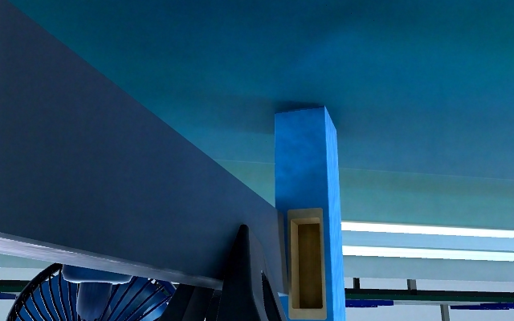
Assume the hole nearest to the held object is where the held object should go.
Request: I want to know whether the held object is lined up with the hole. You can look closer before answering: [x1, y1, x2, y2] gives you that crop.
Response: [110, 21, 410, 321]
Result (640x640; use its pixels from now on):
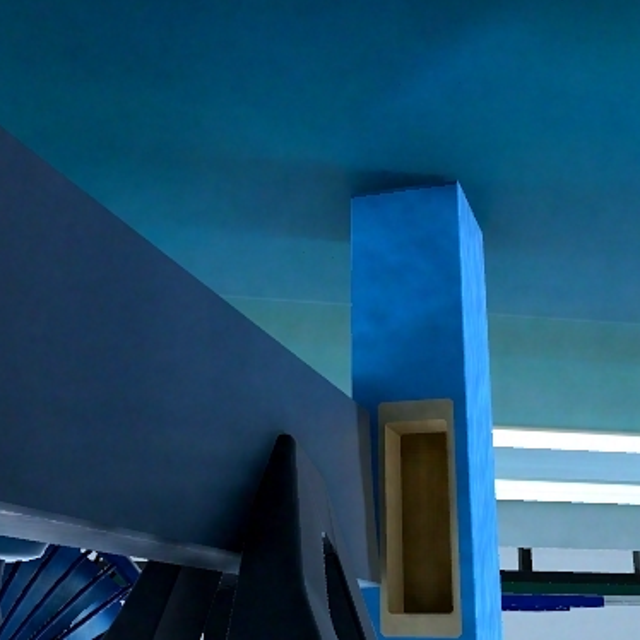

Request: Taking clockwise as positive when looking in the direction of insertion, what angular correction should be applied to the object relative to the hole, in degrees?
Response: 4°

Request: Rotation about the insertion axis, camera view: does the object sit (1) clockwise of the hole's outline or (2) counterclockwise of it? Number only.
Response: 2

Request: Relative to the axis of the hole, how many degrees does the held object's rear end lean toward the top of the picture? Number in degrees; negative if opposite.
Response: 1

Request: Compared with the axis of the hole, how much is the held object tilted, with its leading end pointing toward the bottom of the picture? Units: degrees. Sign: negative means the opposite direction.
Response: 1

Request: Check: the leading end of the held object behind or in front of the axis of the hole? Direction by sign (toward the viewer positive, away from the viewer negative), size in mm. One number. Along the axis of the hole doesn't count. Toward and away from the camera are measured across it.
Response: -13.0

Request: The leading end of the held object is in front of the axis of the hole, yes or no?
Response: No

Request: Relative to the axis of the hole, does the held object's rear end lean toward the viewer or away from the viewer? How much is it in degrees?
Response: Away, 1°
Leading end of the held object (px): [350, 498]
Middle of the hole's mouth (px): [417, 514]
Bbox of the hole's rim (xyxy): [384, 419, 453, 614]
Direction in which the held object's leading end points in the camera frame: [0.33, 0.32, 0.89]
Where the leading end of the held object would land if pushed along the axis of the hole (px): [352, 499]
